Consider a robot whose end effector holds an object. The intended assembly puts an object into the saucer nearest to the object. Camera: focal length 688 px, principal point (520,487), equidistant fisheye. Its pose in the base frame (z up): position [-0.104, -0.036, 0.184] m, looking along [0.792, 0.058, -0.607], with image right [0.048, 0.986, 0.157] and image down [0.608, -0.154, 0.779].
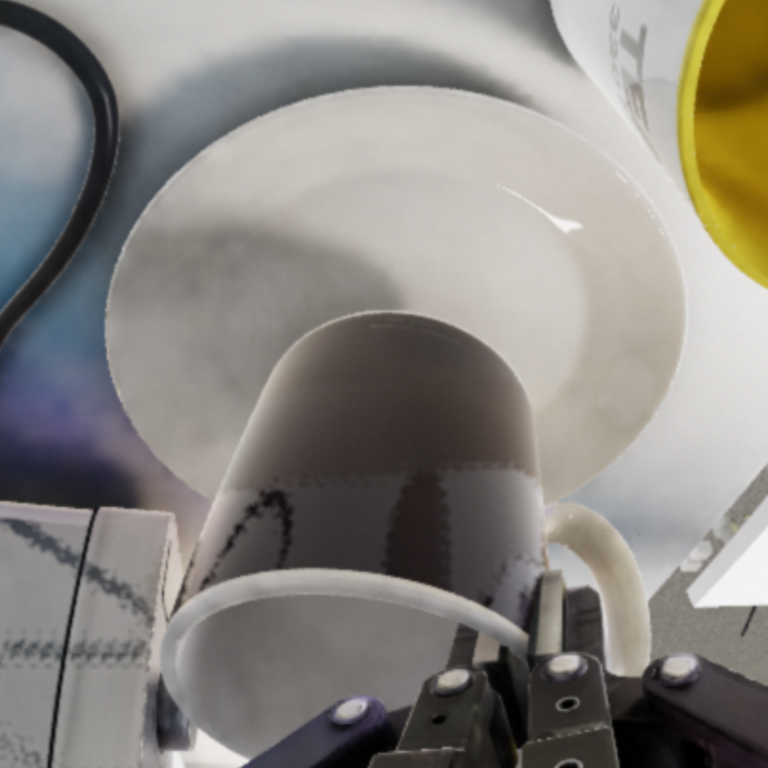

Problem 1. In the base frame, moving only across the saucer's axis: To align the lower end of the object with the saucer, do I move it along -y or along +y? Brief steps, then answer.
Move right ≈ 1.5 mm, along [0.14, 0.99, 0.00]
Move farther from the camera ≈ -10.4 mm, along [0.99, -0.14, 0.00]
y: 1.5 × 0.99 + -10.4 × -0.14 = 2.9 mm
So: +y
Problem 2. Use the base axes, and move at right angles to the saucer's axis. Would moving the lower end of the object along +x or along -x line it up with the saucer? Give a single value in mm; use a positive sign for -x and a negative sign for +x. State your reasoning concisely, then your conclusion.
Move right ≈ 1.5 mm, along [0.14, 0.99, 0.00]
Move farther from the camera ≈ -10.4 mm, along [0.99, -0.14, 0.00]
x: 1.5 × 0.14 + -10.4 × 0.99 = -10.1 mm
So: 10.1
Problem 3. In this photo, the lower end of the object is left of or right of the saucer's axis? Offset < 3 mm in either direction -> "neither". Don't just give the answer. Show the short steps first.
Leading end at (397,428), saucer at (399,378)
Gap along the axis ≈ 11.9 mm
Pushed straight in, it lands at (396,401)
Its miss has a component of 4.7 px left
Scale that way ≈ 3.09 px/mm
Offset = 4.7 / 3.09 = 1.5 mm
So: neither
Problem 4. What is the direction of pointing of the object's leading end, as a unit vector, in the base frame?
[0.19, 0.11, -0.98]
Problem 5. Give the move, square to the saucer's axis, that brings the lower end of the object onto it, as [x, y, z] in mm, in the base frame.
[-10.1, 3.0, 0.0]
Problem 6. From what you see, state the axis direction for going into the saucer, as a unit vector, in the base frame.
[0.00, 0.00, -1.00]
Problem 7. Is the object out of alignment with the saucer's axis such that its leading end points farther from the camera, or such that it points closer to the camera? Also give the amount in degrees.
farther, 10°
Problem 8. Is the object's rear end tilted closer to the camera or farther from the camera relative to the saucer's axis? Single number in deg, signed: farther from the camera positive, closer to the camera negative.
-10
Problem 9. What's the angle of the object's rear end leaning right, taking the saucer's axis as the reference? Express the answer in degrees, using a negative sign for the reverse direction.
-8
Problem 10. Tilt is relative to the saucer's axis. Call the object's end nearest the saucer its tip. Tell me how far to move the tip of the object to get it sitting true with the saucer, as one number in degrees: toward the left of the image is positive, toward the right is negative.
8°
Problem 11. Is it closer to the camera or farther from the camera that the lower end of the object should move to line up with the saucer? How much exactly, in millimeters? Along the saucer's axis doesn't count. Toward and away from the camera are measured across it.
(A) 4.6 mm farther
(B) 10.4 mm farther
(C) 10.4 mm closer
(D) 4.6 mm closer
C
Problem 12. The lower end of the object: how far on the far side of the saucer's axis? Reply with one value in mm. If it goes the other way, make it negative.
10.4
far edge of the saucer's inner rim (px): (409,542)
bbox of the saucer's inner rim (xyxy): [112, 96, 680, 542]
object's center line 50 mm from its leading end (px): (378,542)
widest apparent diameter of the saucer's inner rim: 569 px
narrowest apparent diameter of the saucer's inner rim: 441 px
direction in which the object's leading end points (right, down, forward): [-0.03, -0.66, 0.75]
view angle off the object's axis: 37°
